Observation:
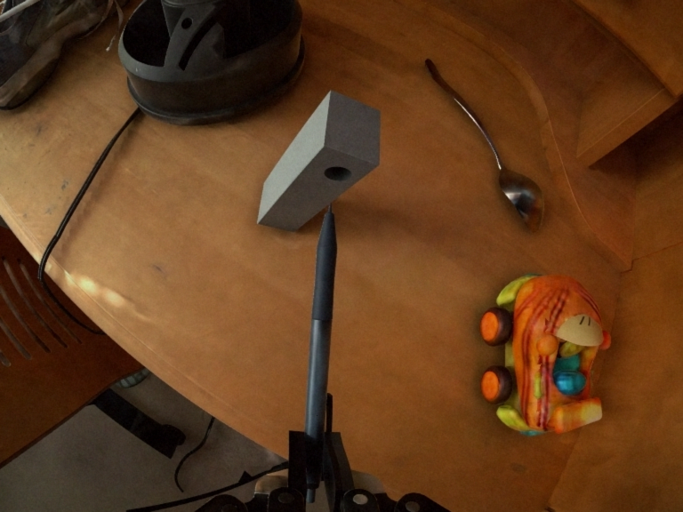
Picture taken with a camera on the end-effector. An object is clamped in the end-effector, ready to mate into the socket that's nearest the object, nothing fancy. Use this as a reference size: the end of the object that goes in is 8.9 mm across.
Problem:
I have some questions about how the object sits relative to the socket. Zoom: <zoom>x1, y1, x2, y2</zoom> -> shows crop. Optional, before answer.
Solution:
<zoom>250, 150, 420, 320</zoom>
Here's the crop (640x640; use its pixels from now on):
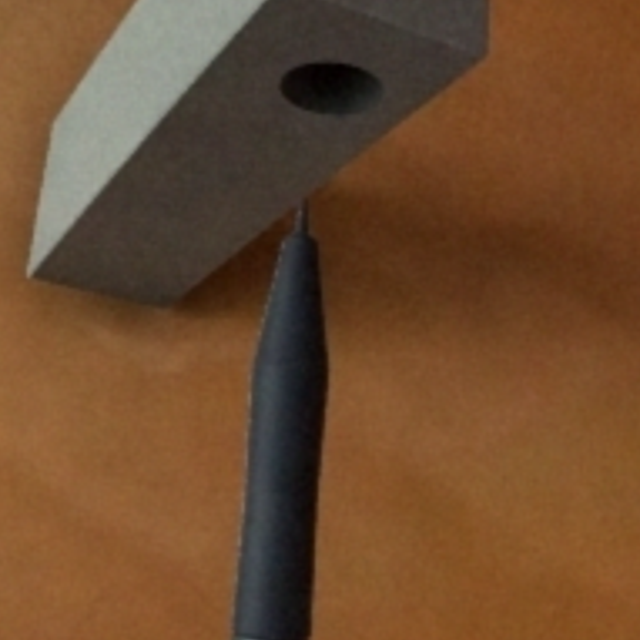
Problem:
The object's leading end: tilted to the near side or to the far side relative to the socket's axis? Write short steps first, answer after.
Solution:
If it were straight, the object would be seen about 65° from end-on
It's seen about 76° from end-on
Its tail end leans 76 - 65 = 11° to the far side, so its leading end points to the near side
Answer: Near side
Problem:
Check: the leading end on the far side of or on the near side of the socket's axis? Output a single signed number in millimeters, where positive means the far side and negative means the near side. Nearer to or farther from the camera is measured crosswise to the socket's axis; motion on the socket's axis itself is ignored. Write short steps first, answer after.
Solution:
Leading end at x=304, y=199, socket at x=332, y=89
Gap along the axis ≈ 16.5 mm
Pushed straight in, it lands at x=315, y=77
Its miss has a component of 10.9 px to the near side
Scale that way ≈ 4.13 px/mm
Offset = 10.9 / 4.13 = 2.6 mm
Answer: -2.6
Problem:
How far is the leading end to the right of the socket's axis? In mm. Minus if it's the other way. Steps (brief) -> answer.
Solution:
Leading end at x=304, y=199, socket at x=332, y=89
Gap along the axis ≈ 16.5 mm
Pushed straight in, it lands at x=315, y=77
Its miss has a component of 17.5 px left
Scale that way ≈ 8.22 px/mm
Offset = 17.5 / 8.22 = 2.1 mm
Answer: -2.1
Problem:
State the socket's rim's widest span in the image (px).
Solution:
105 px
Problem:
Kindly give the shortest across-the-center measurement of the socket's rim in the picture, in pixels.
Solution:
53 px
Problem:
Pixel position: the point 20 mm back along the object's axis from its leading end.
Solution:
x=290, y=370
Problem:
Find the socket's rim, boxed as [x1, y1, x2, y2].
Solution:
[279, 62, 384, 115]
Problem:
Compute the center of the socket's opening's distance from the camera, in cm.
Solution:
15.7 cm
